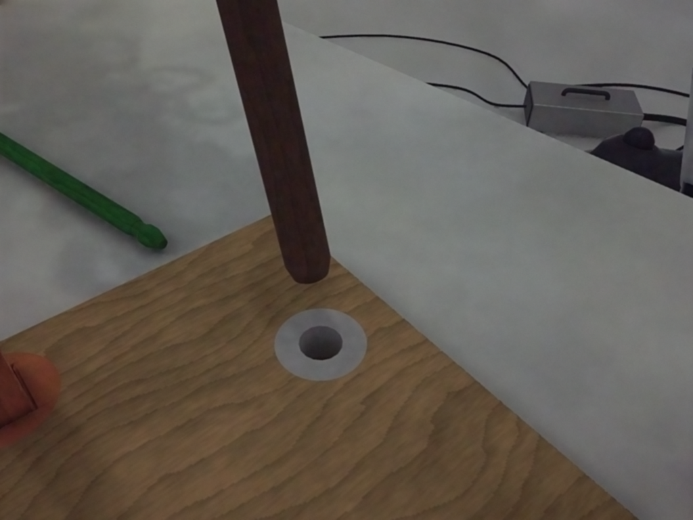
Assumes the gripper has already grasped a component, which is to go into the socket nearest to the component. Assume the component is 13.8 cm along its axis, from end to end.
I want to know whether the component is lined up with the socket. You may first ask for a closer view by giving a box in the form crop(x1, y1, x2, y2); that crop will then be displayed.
crop(170, 120, 500, 450)
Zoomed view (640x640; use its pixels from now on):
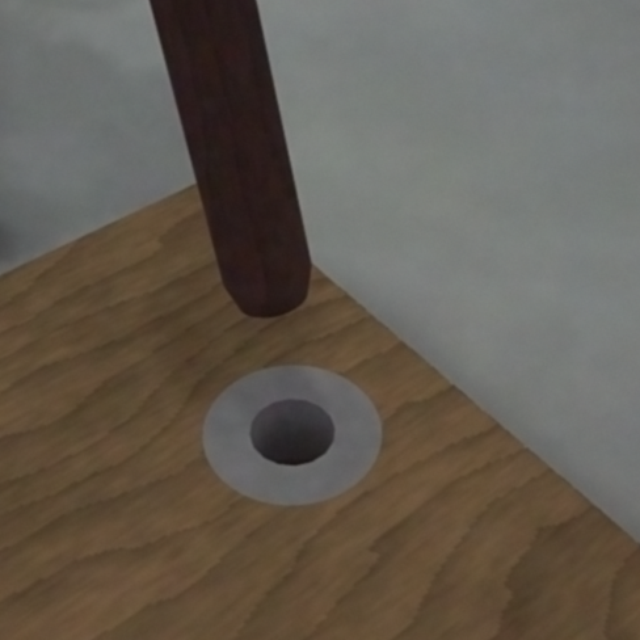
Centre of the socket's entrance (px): (292, 431)
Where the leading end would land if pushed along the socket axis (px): (276, 420)
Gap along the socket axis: 23 mm
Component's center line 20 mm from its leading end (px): (239, 153)
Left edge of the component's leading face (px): (235, 305)

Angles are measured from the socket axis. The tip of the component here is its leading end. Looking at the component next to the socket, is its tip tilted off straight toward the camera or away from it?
Its tip is tilted off toward the camera.

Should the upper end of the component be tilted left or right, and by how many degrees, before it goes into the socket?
Right, 10 degrees

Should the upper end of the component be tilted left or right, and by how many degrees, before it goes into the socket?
Right, 10 degrees
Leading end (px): (273, 299)
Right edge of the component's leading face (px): (311, 292)

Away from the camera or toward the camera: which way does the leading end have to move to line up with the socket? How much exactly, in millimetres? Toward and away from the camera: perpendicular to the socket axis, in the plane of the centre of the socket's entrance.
2 mm toward

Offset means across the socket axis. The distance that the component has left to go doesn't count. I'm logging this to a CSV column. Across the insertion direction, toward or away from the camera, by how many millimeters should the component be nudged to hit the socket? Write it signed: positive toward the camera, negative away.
2
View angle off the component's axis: 58°
